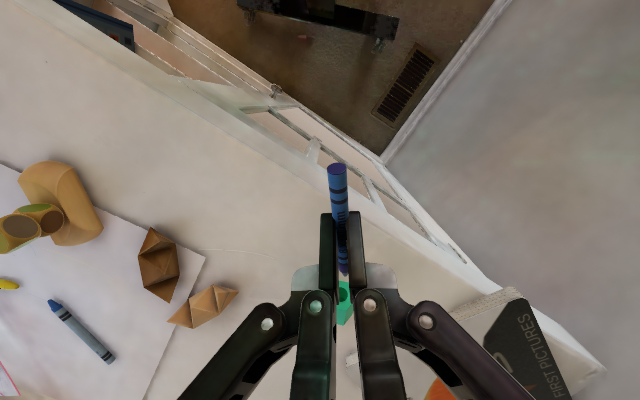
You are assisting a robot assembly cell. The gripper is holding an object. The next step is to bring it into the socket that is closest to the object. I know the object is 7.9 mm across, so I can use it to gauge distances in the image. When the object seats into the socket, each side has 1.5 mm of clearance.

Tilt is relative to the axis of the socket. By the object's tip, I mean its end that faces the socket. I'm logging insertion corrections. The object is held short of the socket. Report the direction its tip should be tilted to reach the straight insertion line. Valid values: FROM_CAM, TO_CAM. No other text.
FROM_CAM

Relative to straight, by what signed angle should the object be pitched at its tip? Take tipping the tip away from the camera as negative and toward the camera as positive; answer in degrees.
-5°

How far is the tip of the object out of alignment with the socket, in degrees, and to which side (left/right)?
6 degrees, right

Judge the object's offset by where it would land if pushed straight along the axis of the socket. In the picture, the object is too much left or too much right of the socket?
Too much right

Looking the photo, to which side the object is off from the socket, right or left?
Right

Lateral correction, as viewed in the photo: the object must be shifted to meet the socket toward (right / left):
Left
